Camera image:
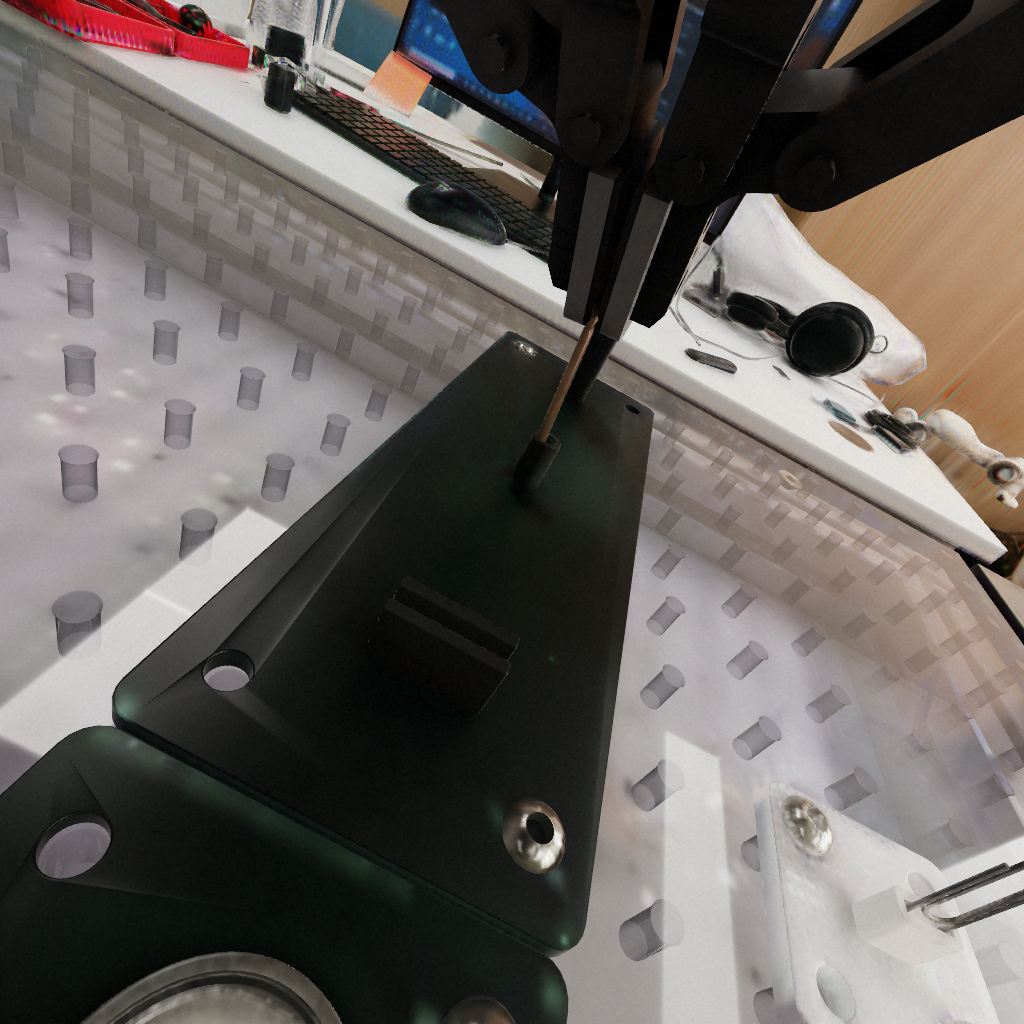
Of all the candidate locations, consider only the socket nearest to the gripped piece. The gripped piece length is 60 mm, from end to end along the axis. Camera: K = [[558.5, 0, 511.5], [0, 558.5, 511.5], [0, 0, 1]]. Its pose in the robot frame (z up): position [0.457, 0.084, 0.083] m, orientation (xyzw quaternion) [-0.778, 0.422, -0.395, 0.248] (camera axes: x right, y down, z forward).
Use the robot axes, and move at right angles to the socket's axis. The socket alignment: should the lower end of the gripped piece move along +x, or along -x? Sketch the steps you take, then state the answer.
Move right ≈ 1.4 mm, along [0.08, -1.00, 0.00]
Move farther from the camera ≈ 6.2 mm, along [1.00, 0.08, 0.00]
x: 1.4 × 0.08 + 6.2 × 1.0 = 6.3 mm
Final answer: +x
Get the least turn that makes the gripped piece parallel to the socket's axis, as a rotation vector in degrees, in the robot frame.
[6, -13, 0]
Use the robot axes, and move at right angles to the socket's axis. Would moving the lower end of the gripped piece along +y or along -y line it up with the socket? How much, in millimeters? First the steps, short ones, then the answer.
Move right ≈ 1.4 mm, along [0.08, -1.00, 0.00]
Move farther from the camera ≈ 6.2 mm, along [1.00, 0.08, 0.00]
y: 1.4 × -1.0 + 6.2 × 0.08 = -0.9 mm
Final answer: 0.9 mm -y
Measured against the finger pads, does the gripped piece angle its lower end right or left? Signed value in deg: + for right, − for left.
0
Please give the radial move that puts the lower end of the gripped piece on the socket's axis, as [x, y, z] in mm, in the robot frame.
[6.3, -0.9, 0.0]
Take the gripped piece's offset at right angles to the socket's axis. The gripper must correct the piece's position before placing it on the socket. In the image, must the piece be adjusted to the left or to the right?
To the right
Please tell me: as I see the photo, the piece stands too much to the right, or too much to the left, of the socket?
Too much to the left
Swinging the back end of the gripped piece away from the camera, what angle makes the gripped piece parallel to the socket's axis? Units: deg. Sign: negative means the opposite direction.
-14
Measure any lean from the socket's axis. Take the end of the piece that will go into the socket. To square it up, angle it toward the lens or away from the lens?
Away from the lens
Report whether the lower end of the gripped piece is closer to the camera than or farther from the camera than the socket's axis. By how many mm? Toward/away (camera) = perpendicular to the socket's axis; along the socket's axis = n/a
6.2 mm closer
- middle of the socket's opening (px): (547, 438)
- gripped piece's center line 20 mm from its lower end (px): (574, 363)
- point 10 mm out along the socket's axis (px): (565, 406)
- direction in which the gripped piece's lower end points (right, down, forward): [-0.38, 0.86, 0.35]
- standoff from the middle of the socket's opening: 1.7 mm
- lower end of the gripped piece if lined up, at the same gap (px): (550, 433)
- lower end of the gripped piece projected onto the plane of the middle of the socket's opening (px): (537, 445)
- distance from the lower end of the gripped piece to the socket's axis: 6.4 mm
